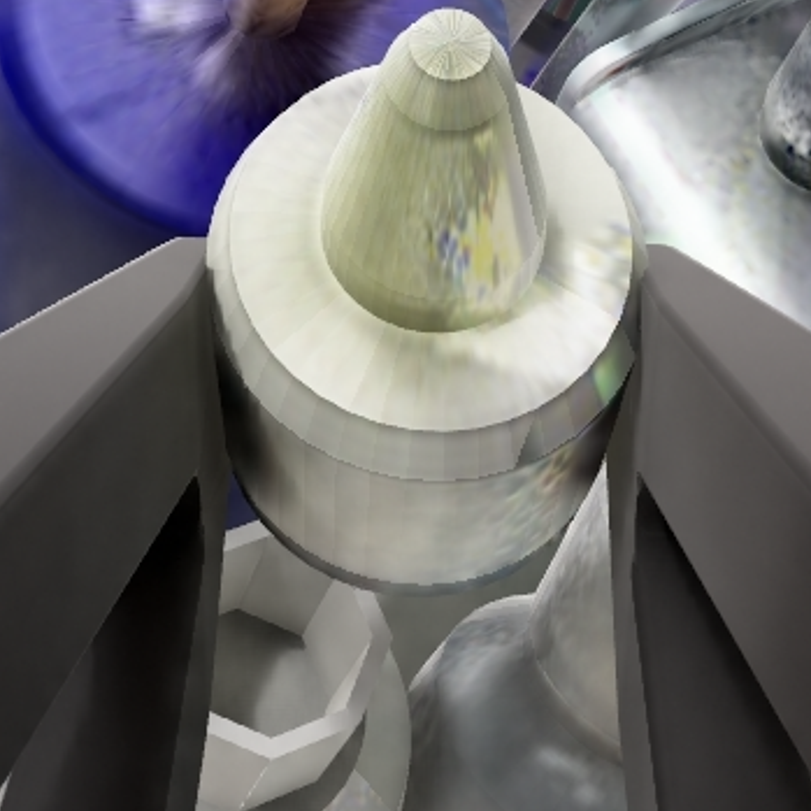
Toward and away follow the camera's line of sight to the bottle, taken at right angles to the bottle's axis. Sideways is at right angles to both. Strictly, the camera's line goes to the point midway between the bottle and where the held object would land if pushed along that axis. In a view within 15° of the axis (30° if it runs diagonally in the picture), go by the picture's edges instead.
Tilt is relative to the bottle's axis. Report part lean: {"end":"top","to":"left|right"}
{"end":"top","to":"left"}
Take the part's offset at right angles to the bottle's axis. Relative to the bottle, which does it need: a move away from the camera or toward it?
toward
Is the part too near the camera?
No
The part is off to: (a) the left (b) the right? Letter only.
b
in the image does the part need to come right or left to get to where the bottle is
left
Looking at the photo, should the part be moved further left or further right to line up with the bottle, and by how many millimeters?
Further left, 1.3 mm
